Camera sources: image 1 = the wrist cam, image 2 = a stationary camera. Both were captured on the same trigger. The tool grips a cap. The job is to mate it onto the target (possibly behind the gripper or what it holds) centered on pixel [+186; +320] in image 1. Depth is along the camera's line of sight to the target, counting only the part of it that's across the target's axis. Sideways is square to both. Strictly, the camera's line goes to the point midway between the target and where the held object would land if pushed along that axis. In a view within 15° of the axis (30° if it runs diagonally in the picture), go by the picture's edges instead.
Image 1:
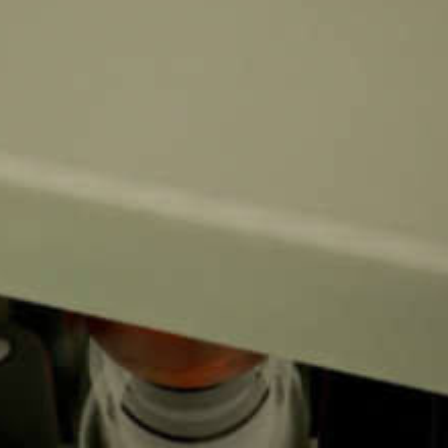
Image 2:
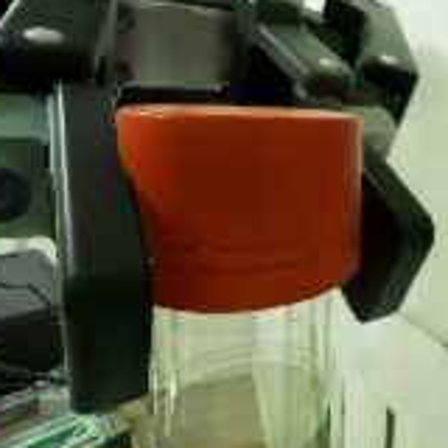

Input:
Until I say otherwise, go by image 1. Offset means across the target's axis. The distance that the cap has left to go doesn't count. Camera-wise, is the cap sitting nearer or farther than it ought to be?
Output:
farther

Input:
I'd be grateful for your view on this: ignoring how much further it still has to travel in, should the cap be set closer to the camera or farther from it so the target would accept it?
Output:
closer

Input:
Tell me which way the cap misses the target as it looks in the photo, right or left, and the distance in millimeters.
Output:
Right, 0.7 millimeters

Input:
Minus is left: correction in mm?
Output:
-0.7 mm
